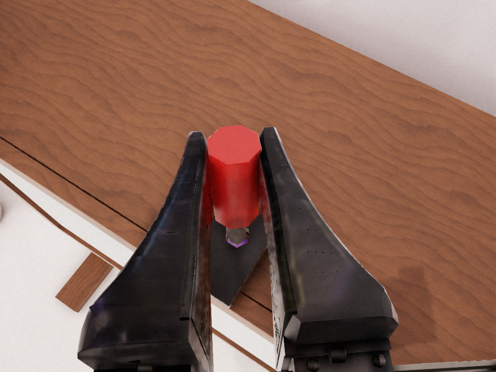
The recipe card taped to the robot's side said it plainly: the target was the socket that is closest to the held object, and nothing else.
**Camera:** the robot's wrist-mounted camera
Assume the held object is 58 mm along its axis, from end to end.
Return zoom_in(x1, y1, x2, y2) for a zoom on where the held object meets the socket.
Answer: zoom_in(200, 180, 300, 280)
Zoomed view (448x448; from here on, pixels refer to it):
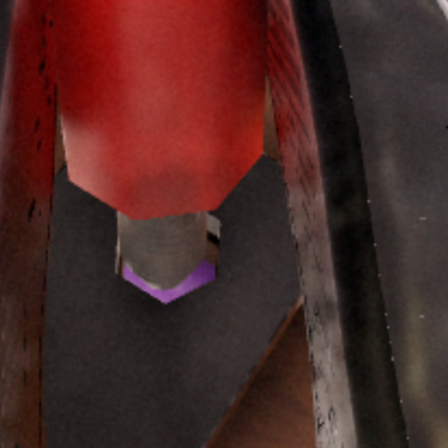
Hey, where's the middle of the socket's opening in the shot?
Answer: [168, 246]
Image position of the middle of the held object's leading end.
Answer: [163, 272]
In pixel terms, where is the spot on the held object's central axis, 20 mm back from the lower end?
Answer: [160, 150]
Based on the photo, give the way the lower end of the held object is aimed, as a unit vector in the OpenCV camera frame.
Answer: [-0.01, 0.62, 0.79]
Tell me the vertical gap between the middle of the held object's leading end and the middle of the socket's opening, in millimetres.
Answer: 2.0
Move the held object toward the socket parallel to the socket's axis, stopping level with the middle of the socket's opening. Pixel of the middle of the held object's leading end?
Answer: [163, 278]
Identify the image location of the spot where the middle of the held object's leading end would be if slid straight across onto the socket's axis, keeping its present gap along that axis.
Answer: [168, 240]
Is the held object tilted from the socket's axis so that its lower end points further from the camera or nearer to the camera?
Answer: nearer
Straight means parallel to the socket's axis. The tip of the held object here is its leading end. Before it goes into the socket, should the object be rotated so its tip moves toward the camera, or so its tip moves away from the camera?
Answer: It should be rotated so its tip moves away from the camera.
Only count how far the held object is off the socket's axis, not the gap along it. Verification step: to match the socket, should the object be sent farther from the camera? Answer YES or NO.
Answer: YES
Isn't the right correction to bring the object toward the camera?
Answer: No
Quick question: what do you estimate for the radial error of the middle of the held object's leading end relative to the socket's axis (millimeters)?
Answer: 3.1
